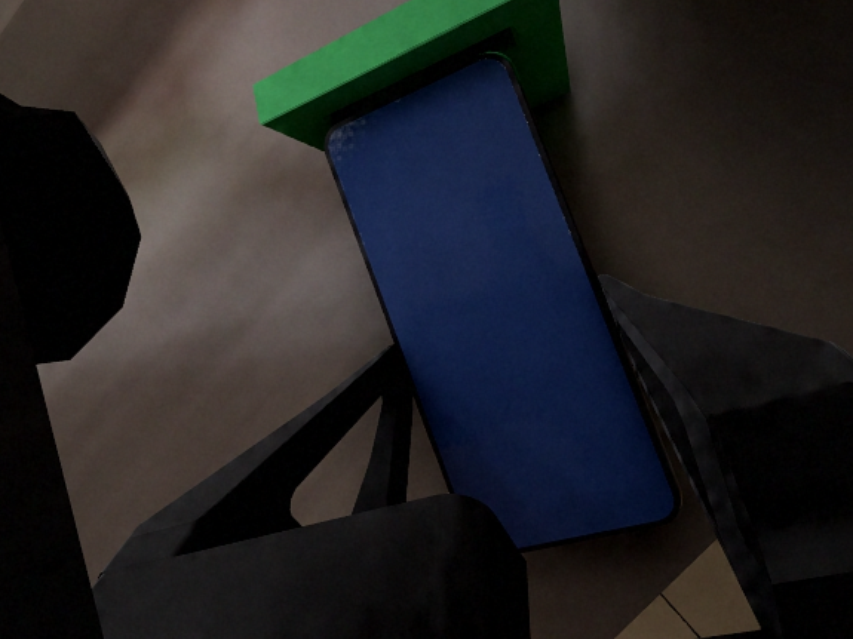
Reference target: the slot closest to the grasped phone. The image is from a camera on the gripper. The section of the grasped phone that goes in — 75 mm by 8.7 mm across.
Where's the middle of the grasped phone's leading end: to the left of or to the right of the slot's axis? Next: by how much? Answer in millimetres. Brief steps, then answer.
Leading end at [408, 90], slot at [417, 82]
Gap along the axis ≈ 1.7 mm
Pushed straight in, it lands at [407, 86]
Its miss has a component of 10.5 px to the left
Scale that way ≈ 2.82 px/mm
Offset = 10.5 / 2.82 = 3.7 mm
So: 3.7 mm left
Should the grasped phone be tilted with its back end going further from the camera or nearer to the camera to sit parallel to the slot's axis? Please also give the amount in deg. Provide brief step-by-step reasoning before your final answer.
If it were straight, the grasped phone would be seen about 57° from end-on
It's seen about 67° from end-on
Its back end leans 67 - 57 = 10° further from the camera, so its leading end points nearer to the camera
So: 10° nearer
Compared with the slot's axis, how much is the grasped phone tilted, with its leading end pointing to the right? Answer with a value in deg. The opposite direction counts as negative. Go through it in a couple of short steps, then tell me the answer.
Leading end at [408, 90]
50 mm back along its center line: [458, 221]
If it were straight, that would be at [446, 222]
The difference has a component of 11.4 px to the right
At about 2.97 px/mm, that's 11.4 / 2.97 = 3.8 mm
Its back end leans asin(3.8 / 50) = 4° that way, so its leading end points to the left
So: -4
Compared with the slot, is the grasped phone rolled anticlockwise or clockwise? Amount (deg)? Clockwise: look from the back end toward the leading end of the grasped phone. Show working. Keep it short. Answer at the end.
Across its leading end, its midline runs from [330, 127] to [494, 49]
Matched to the slot, that would run from [332, 128] to [494, 48]
So it's rolled about 2° clockwise
So: 2° clockwise
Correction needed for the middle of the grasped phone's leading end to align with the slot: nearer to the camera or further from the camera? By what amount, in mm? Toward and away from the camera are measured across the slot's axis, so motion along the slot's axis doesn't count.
0.6 mm nearer
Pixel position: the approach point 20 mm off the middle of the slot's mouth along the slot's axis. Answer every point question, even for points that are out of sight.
[431, 132]
